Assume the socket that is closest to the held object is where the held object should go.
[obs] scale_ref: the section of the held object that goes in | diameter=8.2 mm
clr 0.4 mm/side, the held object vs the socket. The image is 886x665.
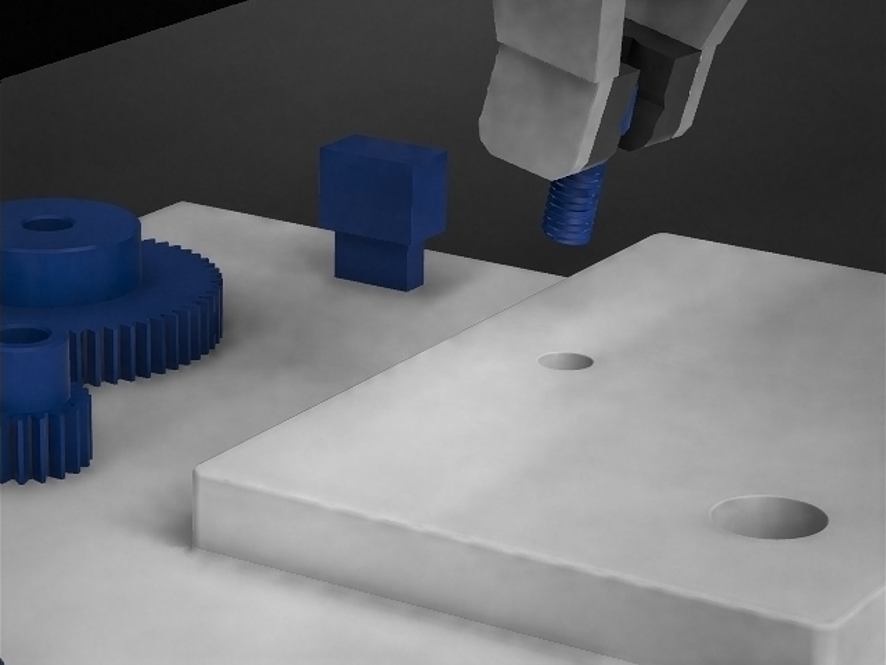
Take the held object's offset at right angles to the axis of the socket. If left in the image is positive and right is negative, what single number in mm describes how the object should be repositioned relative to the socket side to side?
-0.7 mm

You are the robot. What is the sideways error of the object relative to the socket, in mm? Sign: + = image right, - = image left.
-0.7 mm

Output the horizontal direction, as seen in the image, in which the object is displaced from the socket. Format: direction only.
left

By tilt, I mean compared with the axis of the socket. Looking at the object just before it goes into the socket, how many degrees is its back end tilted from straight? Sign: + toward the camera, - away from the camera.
+7°

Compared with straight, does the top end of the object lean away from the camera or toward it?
toward

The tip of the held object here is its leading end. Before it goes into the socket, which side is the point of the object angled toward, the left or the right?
It's angled toward the left.

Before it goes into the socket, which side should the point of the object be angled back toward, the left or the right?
It should be angled back toward the right.

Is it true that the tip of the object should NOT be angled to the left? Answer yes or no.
yes
